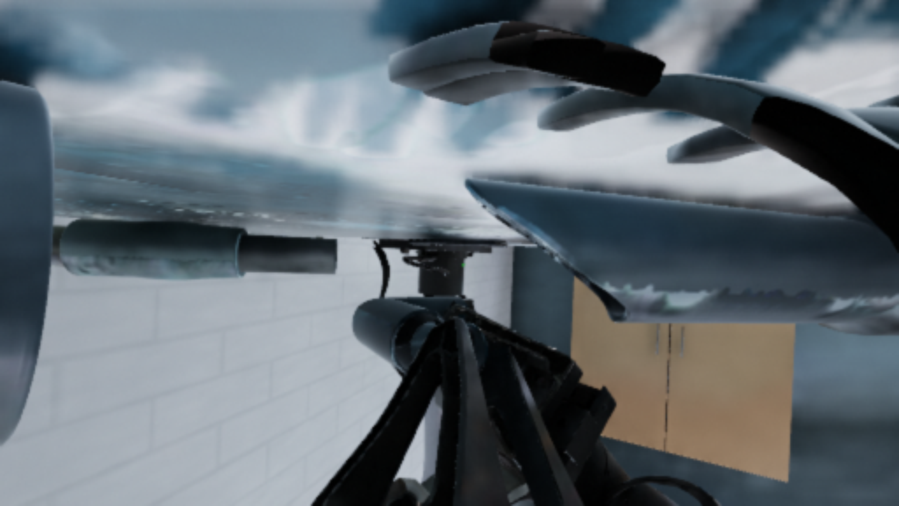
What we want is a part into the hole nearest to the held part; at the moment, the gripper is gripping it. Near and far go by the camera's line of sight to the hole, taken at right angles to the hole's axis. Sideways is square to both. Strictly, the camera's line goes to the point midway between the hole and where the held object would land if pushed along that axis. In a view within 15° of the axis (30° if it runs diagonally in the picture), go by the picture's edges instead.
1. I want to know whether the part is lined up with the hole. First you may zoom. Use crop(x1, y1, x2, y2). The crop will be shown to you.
crop(320, 260, 500, 440)
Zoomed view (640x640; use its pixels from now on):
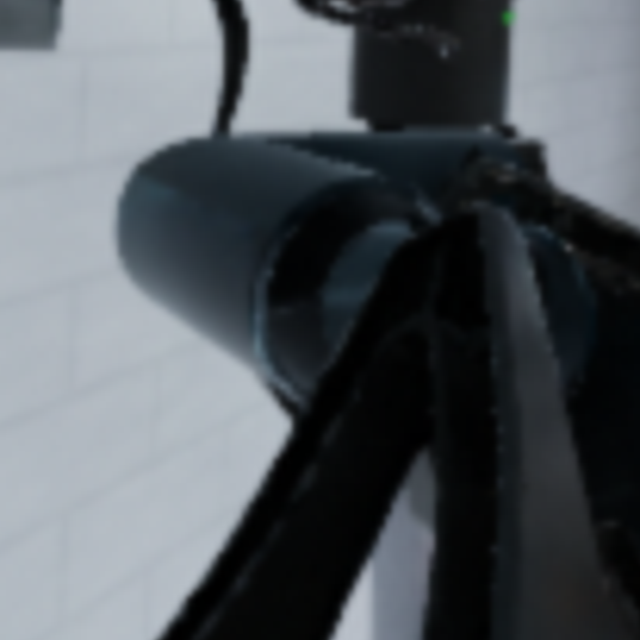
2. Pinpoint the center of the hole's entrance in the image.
(362, 296)
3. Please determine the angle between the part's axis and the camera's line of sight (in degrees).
35°
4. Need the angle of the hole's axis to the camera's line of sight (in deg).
30°
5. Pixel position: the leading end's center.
(389, 308)
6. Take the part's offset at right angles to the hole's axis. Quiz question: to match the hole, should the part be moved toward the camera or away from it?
Toward it
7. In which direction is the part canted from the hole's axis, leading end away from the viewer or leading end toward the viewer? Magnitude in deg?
Toward, 2°
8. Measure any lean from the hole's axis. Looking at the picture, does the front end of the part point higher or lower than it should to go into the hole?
lower
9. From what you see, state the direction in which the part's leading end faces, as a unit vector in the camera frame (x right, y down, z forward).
[-0.62, 0.14, 0.77]
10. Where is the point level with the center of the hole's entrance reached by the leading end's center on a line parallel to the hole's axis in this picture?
(373, 301)
